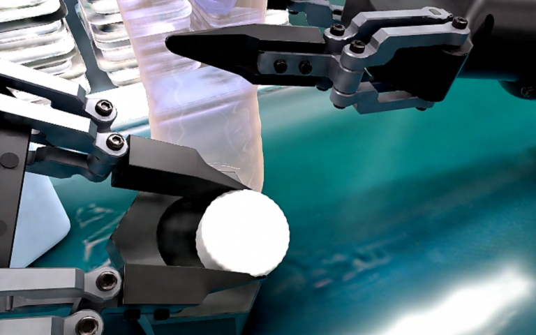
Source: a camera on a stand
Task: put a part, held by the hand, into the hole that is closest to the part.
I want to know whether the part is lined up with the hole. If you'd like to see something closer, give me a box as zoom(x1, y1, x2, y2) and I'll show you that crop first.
zoom(100, 105, 330, 335)
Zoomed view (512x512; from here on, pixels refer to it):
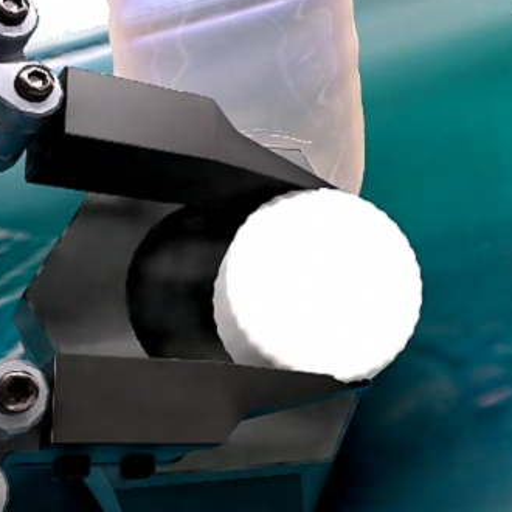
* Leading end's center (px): (308, 304)
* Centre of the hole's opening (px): (226, 294)
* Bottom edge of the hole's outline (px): (219, 395)
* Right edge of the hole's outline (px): (319, 307)
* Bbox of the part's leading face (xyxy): [213, 215, 399, 400]
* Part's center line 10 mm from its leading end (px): (321, 287)
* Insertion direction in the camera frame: [-0.43, 0.41, 0.80]
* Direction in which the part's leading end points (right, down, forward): [-0.29, 0.44, 0.85]
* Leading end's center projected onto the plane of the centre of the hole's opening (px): (292, 315)
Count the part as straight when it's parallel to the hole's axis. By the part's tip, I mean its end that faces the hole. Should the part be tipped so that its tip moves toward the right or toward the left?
Its tip should move toward the left.
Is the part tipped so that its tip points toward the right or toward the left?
Its tip points toward the right.
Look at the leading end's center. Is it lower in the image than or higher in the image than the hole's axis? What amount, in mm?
2.5 mm lower
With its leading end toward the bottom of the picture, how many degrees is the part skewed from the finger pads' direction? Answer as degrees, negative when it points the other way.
0
